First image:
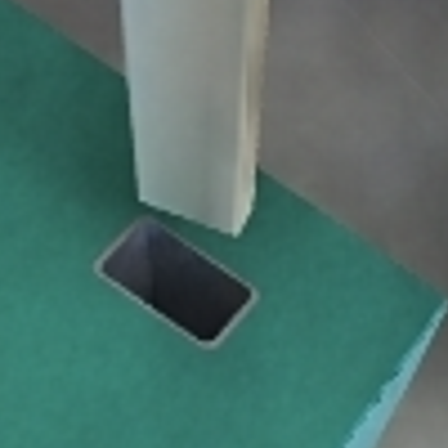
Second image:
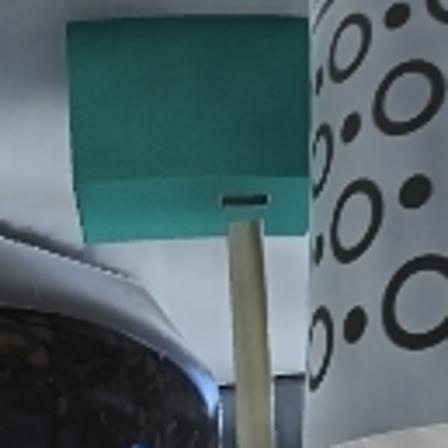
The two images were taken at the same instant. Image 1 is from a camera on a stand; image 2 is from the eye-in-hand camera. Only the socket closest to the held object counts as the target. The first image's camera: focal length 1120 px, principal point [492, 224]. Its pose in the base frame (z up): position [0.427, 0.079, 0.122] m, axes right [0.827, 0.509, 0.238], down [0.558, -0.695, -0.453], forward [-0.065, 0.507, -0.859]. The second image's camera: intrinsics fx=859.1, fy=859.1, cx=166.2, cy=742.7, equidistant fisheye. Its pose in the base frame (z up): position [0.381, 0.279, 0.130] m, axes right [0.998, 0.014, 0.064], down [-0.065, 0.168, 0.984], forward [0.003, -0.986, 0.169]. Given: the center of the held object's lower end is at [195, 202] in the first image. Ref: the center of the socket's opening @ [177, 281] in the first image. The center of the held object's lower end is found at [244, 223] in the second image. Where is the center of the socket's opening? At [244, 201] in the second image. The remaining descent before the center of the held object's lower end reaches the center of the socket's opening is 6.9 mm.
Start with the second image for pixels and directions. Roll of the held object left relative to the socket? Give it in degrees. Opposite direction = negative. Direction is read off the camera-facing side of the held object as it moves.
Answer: 15

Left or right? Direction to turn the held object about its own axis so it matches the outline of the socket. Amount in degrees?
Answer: 15° right

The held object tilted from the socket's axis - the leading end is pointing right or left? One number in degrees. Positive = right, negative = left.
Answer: 1

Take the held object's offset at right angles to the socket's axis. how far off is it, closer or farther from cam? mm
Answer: closer, 3.1 mm

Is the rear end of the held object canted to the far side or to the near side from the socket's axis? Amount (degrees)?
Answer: 1° to the near side
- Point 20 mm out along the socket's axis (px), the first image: [175, 138]
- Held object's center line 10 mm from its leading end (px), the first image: [196, 120]
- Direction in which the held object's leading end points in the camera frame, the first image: [-0.23, 0.48, 0.85]
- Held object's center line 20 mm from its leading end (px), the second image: [250, 308]
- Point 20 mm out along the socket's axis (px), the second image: [252, 283]
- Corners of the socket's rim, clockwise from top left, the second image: [221, 196], [268, 195], [265, 206], [220, 206]
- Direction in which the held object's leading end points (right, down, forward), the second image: [-0.04, -0.99, -0.15]
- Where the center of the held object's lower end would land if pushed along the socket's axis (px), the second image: [241, 195]
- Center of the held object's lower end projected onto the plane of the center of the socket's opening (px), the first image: [194, 245]
